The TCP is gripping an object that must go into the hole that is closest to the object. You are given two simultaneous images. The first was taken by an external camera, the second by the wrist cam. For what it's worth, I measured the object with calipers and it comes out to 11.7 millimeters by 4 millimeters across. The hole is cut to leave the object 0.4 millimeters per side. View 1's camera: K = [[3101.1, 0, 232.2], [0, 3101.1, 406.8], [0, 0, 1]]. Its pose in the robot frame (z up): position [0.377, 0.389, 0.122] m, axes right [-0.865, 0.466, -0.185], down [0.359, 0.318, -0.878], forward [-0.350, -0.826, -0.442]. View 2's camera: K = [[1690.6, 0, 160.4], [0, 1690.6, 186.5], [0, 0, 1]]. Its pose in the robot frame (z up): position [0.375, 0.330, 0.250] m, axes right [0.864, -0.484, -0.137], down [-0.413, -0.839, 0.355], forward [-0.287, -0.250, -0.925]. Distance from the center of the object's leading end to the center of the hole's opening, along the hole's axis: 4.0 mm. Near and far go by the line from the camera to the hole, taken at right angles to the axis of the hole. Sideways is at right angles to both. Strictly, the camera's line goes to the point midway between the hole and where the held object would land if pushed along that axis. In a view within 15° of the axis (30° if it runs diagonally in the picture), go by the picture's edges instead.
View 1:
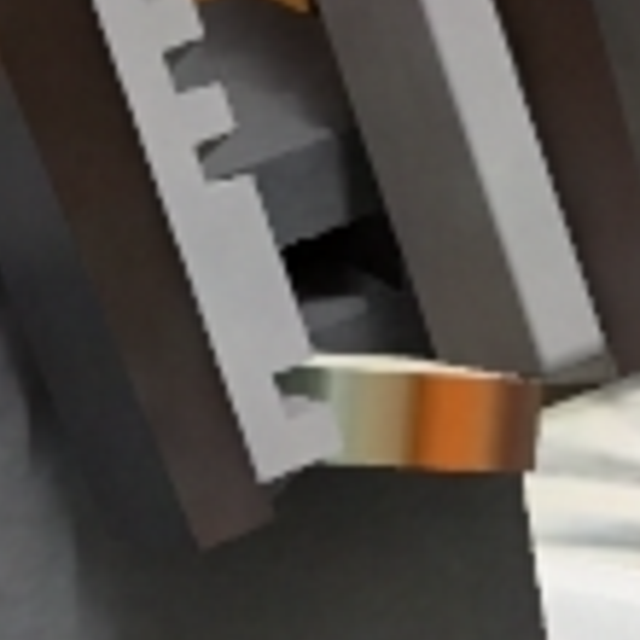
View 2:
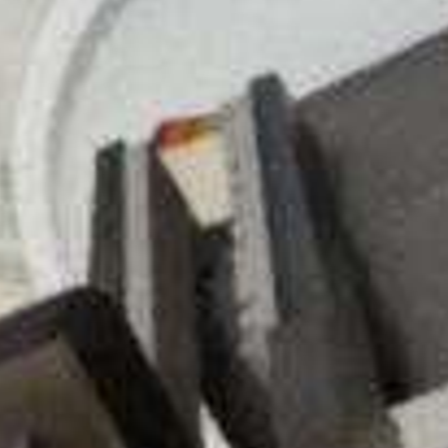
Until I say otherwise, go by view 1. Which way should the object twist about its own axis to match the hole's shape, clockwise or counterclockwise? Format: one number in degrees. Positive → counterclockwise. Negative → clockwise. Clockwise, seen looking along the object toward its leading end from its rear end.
23
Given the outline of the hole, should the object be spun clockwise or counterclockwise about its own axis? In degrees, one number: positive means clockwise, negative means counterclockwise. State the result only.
-23
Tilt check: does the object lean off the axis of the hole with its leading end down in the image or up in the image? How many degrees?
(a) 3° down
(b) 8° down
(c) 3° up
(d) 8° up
b
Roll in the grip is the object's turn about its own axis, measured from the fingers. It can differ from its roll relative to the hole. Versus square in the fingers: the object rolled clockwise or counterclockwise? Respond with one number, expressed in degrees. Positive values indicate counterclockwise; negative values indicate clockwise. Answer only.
-23
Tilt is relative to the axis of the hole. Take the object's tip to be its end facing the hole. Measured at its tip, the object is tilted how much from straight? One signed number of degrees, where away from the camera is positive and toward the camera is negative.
+15°
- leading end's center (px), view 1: (296, 394)
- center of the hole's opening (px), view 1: (286, 294)
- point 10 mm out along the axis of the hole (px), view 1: (393, 357)
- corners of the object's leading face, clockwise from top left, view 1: (182, 343), (415, 359), (408, 442), (175, 430)
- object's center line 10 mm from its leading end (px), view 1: (377, 411)
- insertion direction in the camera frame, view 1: [-0.47, -0.32, 0.83]
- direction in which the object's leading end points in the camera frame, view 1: [-0.33, -0.08, 0.94]
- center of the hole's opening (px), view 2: (241, 257)
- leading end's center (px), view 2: (245, 212)
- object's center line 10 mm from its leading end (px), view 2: (210, 152)
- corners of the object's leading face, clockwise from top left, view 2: (210, 206), (291, 197), (281, 220), (199, 228)
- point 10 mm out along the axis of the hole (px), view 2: (202, 188)
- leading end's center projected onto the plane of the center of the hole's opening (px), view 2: (260, 240)
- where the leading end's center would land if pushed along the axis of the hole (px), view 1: (256, 367)
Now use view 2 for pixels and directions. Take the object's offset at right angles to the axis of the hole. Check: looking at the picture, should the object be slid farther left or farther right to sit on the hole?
Farther left
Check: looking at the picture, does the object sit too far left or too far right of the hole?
Too far right
